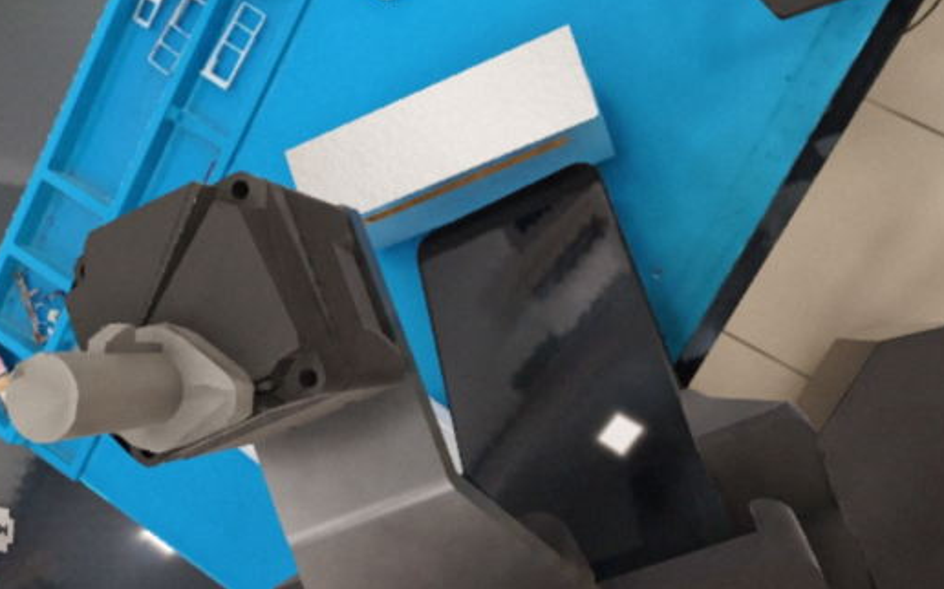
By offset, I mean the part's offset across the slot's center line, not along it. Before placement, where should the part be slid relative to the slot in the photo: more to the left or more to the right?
It should be slid more to the left.

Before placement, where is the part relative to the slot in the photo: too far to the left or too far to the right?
It's too far to the right.

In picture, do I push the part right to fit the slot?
No

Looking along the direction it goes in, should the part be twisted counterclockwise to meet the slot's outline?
No.

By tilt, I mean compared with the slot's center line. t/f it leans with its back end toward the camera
true

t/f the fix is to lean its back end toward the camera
false

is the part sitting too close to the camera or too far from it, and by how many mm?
too far from the camera, 6.7 mm

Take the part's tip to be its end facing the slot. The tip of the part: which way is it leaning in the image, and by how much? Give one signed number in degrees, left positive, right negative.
-3°

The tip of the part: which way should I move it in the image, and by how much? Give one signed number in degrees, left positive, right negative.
3°
